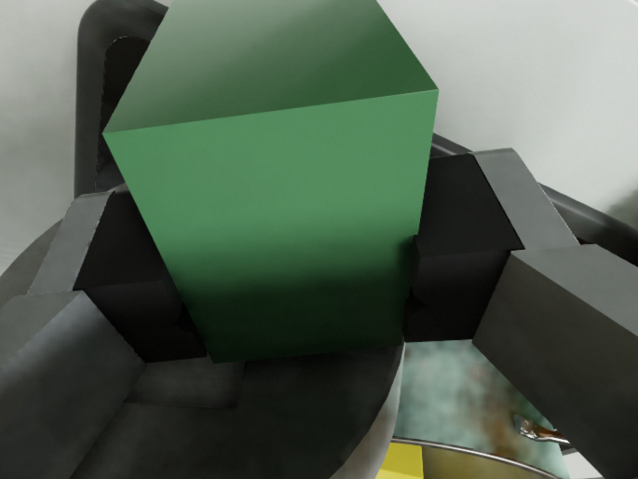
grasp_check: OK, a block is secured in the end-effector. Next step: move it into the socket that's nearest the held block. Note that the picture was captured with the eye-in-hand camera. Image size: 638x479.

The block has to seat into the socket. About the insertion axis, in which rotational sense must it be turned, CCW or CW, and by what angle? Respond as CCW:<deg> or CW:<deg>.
CW:9.0
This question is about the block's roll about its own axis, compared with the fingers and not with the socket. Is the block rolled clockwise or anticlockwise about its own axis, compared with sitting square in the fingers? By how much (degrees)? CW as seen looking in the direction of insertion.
Anticlockwise, 1.7°
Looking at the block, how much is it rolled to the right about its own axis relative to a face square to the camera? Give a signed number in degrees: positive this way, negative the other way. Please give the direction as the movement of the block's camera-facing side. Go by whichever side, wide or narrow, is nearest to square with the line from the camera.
-2.4
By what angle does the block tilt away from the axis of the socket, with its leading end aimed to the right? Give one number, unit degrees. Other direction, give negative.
-1.7
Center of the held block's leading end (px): [297, 254]
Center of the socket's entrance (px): [177, 286]
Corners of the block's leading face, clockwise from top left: [228, 194], [355, 178], [401, 345], [213, 364]
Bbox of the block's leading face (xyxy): [213, 178, 401, 364]
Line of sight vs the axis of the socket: 43.6°
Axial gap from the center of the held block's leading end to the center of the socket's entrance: 5 mm
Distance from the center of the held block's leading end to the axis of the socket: 23 mm
